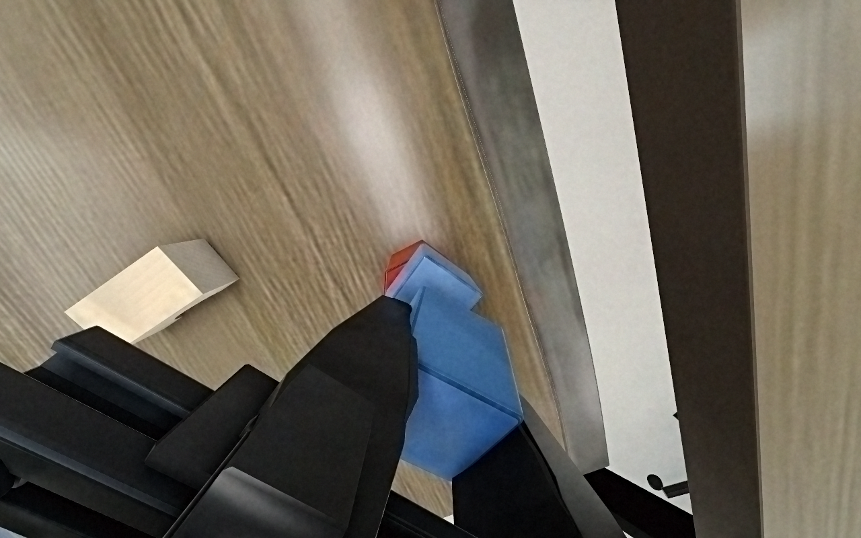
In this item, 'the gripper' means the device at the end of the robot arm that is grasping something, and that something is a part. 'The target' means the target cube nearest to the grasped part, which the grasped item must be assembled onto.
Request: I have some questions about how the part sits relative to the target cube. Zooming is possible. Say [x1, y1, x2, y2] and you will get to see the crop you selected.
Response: [300, 180, 570, 450]
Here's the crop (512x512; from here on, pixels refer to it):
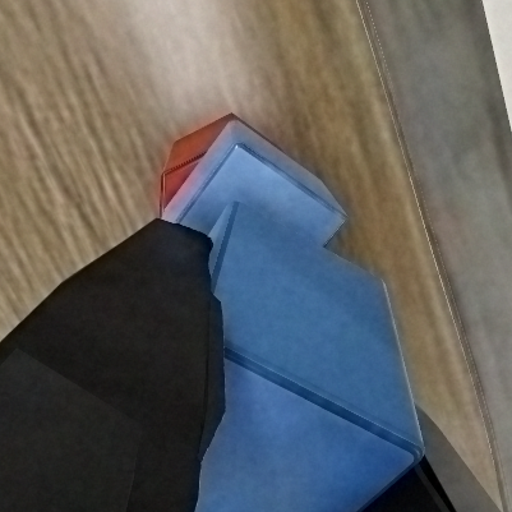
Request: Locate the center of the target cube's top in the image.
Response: (249,238)
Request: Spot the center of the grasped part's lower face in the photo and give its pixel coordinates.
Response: (266,303)
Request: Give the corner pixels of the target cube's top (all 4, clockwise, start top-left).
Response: (237,136), (351,219), (260,330), (146,258)
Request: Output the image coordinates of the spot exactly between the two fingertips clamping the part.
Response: (246,372)
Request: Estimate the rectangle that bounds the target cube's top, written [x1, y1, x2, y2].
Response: [146, 136, 351, 330]
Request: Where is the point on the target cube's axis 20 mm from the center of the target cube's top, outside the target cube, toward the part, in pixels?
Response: (258,287)
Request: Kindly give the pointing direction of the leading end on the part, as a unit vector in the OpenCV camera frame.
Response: [0.11, -0.39, 0.91]
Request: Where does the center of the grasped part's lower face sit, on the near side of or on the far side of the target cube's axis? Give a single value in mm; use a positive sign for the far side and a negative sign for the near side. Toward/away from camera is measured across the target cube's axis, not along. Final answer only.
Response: 6
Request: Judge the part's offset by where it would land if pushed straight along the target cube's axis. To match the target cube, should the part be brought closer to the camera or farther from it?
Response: Closer
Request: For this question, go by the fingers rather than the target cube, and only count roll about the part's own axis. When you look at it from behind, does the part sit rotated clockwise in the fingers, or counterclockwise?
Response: counterclockwise
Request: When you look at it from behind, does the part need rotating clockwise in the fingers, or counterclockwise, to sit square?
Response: clockwise
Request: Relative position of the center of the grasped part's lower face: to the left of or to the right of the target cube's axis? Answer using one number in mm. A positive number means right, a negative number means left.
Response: 1
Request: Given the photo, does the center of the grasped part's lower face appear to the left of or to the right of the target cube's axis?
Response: Right
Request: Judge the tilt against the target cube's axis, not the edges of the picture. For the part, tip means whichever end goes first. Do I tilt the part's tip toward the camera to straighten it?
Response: No.
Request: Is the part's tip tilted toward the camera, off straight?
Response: Yes.
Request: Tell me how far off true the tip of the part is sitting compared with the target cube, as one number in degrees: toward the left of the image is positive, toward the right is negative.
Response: -12°
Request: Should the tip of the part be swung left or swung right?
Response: It should be swung left.
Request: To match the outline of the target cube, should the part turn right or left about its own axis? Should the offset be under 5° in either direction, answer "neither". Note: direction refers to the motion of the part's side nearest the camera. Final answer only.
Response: Right
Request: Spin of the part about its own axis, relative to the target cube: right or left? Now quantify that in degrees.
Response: Left, 7°
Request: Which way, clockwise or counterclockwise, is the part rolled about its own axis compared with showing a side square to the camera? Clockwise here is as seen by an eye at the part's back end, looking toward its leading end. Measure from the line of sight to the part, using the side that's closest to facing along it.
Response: Clockwise
